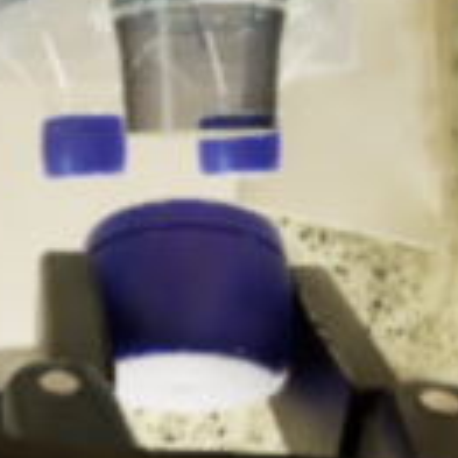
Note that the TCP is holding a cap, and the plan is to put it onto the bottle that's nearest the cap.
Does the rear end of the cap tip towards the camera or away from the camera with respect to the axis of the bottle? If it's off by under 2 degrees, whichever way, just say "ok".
towards
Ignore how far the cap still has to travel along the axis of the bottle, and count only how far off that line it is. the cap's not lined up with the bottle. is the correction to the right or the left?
to the right
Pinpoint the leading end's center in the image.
[182, 242]
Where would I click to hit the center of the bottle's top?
[200, 135]
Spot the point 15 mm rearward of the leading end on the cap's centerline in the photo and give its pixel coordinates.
[183, 338]
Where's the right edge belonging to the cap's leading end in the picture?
[283, 240]
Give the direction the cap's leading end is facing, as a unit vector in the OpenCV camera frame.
[0.05, -0.89, 0.44]
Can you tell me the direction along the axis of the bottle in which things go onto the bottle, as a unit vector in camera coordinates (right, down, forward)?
[-0.02, -1.00, -0.02]
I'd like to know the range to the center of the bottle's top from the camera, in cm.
17.5 cm
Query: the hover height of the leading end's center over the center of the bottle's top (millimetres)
16.0 mm
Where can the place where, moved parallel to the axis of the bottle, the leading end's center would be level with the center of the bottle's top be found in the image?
[179, 134]
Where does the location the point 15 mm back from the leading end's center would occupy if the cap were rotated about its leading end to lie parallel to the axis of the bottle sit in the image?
[184, 344]
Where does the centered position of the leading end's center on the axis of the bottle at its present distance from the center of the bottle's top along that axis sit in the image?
[202, 241]
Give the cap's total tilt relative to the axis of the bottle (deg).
28 degrees
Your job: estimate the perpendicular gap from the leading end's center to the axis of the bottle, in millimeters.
5.0 mm
